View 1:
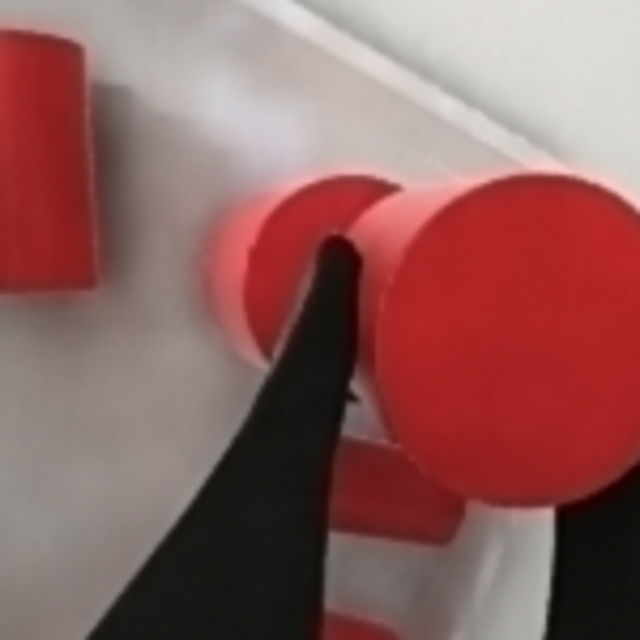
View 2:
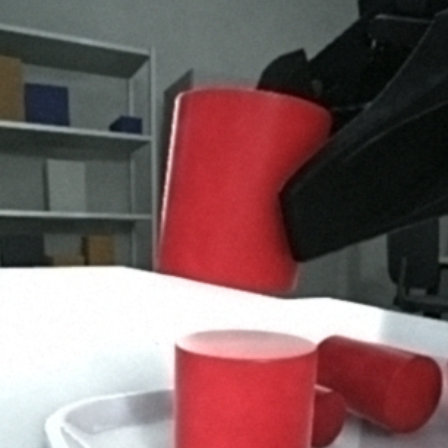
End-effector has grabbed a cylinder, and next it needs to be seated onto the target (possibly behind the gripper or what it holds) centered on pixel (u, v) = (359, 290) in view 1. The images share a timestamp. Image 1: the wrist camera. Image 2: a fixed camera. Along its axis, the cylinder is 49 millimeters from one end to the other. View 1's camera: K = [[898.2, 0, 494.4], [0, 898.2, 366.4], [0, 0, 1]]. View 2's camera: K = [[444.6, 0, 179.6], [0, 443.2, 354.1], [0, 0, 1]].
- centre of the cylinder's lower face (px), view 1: (445, 308)
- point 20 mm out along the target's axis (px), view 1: (394, 296)
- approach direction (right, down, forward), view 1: [-0.45, -0.13, 0.89]
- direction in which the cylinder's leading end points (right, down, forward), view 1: [-0.31, -0.16, 0.94]
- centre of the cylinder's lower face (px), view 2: (224, 277)
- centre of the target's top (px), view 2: (244, 341)
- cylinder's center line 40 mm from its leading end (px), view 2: (247, 144)
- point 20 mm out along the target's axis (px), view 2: (247, 278)
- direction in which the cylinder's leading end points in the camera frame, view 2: [-0.14, 0.94, 0.31]
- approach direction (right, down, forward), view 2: [-0.01, 0.97, 0.24]
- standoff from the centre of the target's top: 19.6 mm
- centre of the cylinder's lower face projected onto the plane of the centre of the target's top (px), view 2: (223, 336)
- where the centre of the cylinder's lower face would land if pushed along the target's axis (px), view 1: (406, 301)
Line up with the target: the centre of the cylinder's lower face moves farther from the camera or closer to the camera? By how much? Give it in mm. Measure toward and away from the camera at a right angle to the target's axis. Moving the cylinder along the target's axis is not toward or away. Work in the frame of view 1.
closer, 10.3 mm
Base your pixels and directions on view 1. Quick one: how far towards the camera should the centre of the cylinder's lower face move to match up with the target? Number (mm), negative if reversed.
10.3
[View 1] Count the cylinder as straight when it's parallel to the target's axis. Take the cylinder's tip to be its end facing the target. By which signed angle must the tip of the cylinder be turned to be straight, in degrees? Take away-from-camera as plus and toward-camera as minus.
-8°
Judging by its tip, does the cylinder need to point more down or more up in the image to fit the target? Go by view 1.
down
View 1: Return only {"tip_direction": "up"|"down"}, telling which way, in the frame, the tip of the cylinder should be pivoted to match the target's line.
{"tip_direction": "down"}
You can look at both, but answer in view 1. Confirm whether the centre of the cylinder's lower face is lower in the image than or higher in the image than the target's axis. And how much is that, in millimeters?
lower, 0.6 mm
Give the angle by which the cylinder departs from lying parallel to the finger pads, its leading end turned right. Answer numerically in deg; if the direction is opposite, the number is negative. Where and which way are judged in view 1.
1
